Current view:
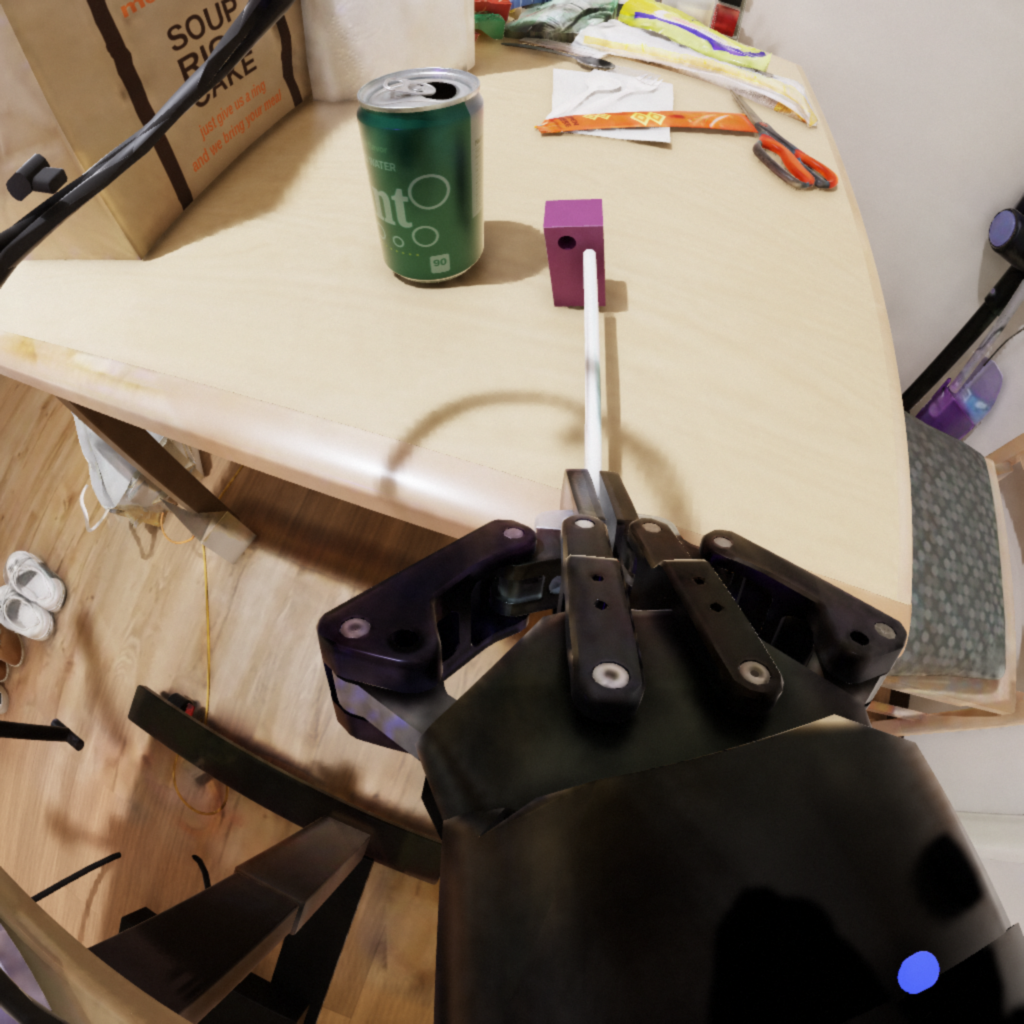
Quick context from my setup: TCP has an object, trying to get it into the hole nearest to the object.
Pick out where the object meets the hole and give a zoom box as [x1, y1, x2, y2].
[530, 220, 630, 320]
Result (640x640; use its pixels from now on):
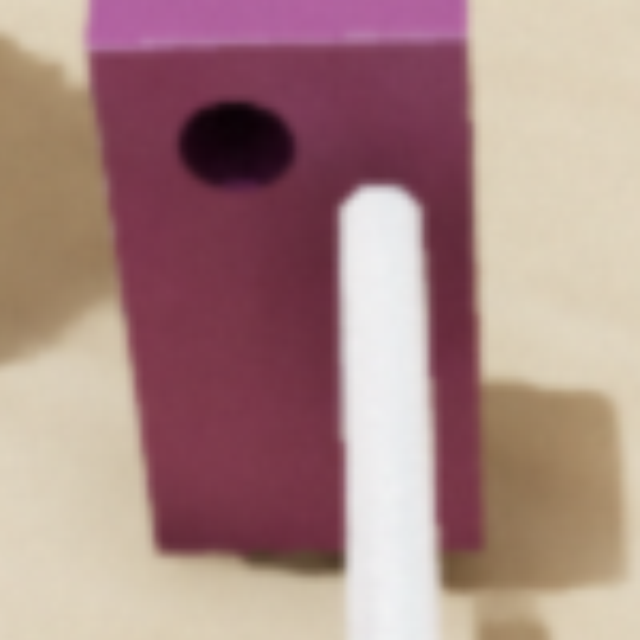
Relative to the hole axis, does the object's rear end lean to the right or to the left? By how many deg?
right, 1 degree
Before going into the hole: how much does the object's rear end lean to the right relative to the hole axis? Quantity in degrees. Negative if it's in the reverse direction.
1
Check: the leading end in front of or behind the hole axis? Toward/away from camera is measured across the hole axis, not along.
behind
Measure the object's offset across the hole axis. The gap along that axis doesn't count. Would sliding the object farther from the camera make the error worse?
Yes
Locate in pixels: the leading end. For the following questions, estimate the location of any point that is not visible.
(380, 217)
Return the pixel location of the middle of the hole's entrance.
(236, 146)
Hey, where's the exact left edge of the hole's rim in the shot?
(177, 145)
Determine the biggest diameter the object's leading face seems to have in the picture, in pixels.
82 px
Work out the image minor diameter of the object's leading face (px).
61 px
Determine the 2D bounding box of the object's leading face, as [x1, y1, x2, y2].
[339, 186, 421, 248]
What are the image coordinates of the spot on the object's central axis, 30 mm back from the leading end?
(391, 498)
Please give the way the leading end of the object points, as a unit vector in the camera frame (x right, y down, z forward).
[0.07, -0.92, 0.38]
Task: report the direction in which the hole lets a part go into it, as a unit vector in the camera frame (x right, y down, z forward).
[0.09, -0.92, 0.38]
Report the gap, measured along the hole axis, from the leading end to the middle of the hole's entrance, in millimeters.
4 mm
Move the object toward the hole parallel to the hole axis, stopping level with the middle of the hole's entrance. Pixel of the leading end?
(380, 184)
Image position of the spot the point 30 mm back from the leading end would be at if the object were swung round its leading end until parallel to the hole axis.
(381, 499)
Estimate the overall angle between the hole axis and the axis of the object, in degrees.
1 degree
